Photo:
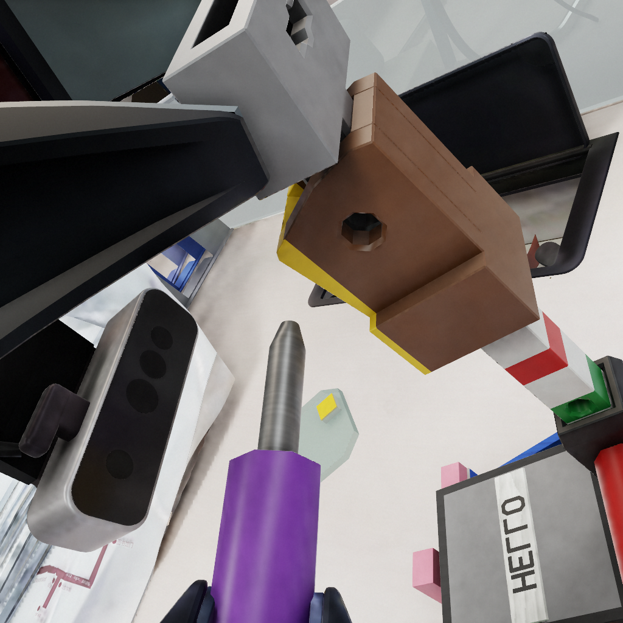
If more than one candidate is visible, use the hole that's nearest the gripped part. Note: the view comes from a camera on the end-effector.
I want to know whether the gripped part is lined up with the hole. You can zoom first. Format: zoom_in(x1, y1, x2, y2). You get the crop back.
zoom_in(150, 120, 480, 450)
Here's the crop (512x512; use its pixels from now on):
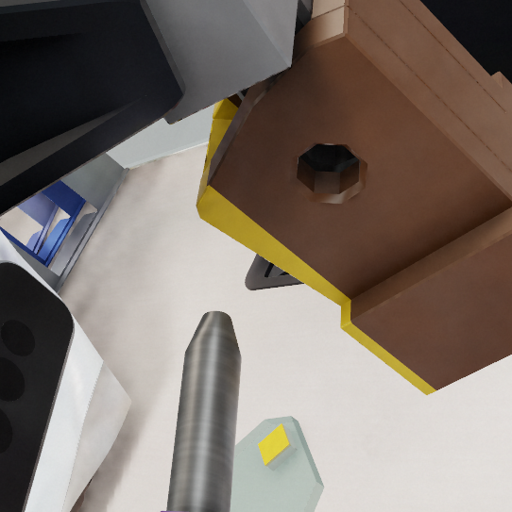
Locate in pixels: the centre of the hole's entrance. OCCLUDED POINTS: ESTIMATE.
[328, 173]
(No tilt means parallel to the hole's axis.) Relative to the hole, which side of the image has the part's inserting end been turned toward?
Left
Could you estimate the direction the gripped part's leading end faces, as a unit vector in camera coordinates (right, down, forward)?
[0.06, -0.79, 0.60]
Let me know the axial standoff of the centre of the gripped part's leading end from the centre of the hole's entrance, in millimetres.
8.1 mm
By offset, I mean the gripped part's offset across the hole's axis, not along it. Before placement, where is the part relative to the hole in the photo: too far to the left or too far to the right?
It's too far to the left.
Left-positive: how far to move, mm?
-11.7 mm
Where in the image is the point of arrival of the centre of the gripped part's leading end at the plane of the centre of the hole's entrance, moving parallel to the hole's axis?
[223, 272]
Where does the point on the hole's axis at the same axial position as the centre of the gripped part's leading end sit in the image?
[325, 219]
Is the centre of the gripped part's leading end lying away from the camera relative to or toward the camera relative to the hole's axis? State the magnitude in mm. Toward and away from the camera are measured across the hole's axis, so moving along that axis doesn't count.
away, 18.3 mm
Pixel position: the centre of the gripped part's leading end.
[216, 317]
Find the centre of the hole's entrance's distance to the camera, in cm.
12.3 cm
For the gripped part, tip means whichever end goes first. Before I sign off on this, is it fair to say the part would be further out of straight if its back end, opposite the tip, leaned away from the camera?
Yes
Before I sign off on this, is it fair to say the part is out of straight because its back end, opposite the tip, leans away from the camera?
Yes
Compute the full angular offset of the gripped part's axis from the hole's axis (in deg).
6°
